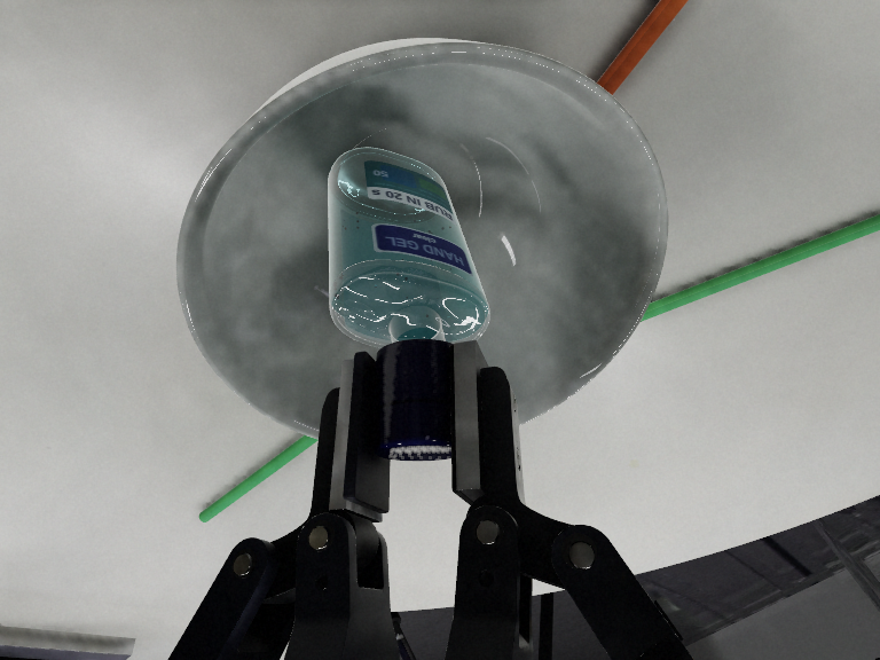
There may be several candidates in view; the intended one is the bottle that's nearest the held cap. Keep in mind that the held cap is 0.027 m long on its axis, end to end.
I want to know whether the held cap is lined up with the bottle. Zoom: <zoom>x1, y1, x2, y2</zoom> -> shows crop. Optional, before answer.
<zoom>300, 230, 550, 480</zoom>
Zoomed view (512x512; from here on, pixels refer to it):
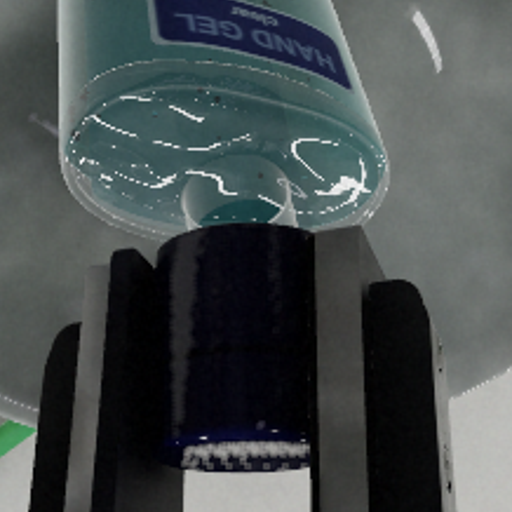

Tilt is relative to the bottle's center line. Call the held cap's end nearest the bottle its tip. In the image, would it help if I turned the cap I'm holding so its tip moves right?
No

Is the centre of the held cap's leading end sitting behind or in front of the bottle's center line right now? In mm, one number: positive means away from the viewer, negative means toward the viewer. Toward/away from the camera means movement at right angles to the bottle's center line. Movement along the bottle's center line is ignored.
-2.4

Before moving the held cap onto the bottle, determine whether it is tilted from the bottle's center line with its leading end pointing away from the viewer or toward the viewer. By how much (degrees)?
Toward, 24°

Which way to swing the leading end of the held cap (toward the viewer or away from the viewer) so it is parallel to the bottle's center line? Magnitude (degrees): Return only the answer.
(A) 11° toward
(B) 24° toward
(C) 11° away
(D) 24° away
D

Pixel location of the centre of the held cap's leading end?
(247,255)

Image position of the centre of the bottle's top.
(234,196)

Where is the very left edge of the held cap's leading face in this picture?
(157,258)

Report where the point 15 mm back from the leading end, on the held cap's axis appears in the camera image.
(248,366)

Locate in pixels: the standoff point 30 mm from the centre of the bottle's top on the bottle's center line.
(265,357)

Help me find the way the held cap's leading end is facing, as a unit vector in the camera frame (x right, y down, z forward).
[-0.02, -0.92, 0.39]

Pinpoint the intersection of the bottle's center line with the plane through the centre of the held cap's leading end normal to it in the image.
(248,267)

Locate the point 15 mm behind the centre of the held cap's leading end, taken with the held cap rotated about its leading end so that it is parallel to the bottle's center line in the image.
(263,341)

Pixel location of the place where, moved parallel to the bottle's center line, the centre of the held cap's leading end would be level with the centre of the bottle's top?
(233,183)
